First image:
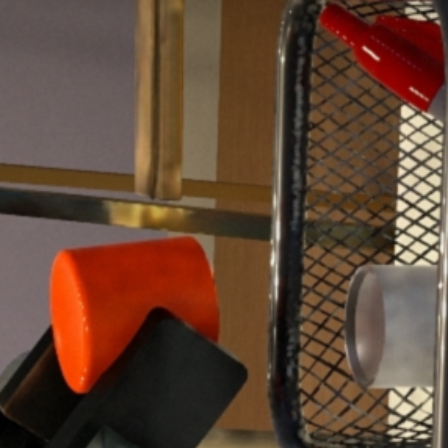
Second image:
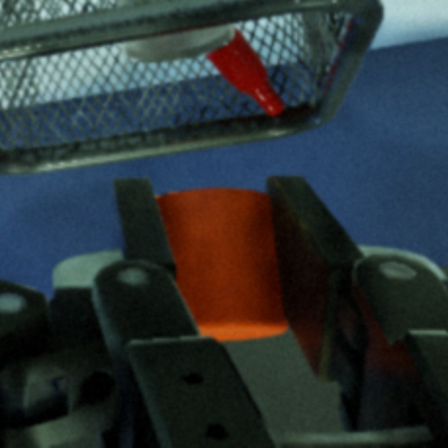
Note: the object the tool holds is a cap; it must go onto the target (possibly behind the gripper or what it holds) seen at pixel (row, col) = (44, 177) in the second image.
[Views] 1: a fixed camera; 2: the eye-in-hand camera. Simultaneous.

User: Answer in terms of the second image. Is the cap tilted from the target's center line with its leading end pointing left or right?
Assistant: right
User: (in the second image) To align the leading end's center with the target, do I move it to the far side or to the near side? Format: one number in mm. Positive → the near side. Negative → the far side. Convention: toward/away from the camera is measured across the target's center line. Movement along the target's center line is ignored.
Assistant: +3.8
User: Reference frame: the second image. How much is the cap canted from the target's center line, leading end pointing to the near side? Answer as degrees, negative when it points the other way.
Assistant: -5
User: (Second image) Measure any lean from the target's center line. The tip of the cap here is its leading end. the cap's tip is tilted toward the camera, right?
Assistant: no
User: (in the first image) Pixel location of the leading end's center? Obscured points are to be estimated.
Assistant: (196, 307)
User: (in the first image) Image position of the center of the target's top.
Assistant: (363, 326)
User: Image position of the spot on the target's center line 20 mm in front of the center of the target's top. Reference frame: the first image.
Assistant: (263, 327)
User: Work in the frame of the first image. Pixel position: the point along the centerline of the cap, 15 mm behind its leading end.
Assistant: (120, 315)
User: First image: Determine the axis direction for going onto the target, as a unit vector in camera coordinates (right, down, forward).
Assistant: [0.97, 0.00, 0.24]
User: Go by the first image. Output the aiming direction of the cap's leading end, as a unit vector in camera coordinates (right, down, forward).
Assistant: [0.95, -0.10, 0.28]
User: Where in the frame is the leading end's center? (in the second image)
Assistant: (203, 205)
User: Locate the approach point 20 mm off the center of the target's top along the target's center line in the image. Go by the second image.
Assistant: (192, 137)
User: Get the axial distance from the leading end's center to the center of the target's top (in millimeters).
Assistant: 33.3
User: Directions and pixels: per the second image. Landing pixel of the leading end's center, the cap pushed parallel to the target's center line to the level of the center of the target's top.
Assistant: (178, 49)
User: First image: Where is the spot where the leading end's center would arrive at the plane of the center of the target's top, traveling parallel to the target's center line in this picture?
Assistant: (364, 306)
